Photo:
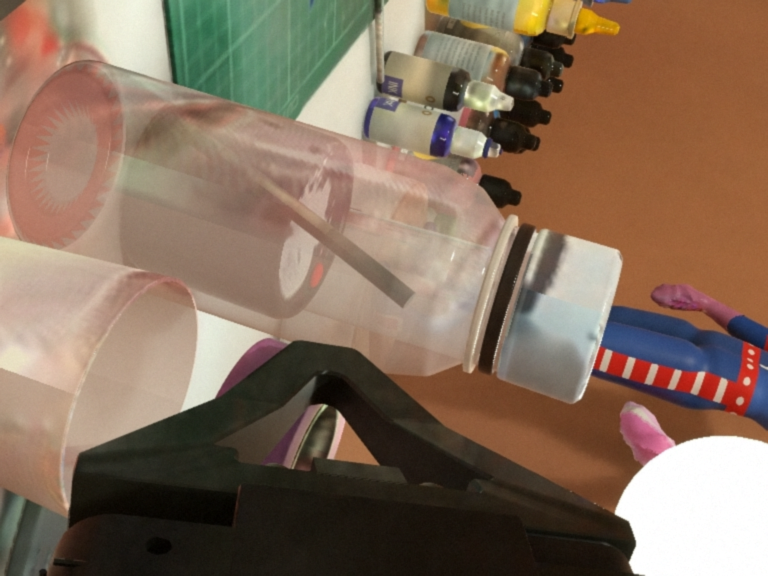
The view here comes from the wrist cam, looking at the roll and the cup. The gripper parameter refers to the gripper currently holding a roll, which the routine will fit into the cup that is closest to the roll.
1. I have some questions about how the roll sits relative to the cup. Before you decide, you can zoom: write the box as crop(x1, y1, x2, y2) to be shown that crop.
crop(0, 146, 430, 576)
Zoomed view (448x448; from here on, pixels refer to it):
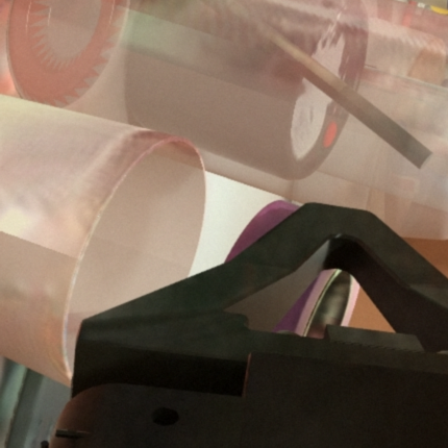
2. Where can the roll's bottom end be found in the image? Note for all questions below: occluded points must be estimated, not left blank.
[245, 300]
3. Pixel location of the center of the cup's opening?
[142, 264]
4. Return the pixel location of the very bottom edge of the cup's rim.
[92, 391]
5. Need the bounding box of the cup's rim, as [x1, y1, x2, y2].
[67, 141, 204, 390]
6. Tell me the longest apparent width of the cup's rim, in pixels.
266 px
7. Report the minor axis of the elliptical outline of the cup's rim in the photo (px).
104 px
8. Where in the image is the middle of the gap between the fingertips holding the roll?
[320, 315]
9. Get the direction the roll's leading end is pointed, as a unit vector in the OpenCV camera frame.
[-0.93, -0.31, 0.21]
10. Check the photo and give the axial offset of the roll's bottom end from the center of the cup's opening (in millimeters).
24 mm
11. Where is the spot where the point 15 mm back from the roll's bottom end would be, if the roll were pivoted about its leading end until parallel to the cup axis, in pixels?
[315, 324]
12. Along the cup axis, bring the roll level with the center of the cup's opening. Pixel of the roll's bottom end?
[138, 263]
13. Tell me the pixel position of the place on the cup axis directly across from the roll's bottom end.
[248, 301]
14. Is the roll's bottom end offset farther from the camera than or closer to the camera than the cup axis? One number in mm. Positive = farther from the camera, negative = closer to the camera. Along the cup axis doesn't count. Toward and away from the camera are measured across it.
-2
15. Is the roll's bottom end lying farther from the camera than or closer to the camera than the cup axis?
closer
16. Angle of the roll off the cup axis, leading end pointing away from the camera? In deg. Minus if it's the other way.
+1
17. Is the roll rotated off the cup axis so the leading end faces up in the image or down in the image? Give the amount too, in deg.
up, 2°
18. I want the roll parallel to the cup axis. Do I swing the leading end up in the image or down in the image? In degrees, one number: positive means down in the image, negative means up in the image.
+2
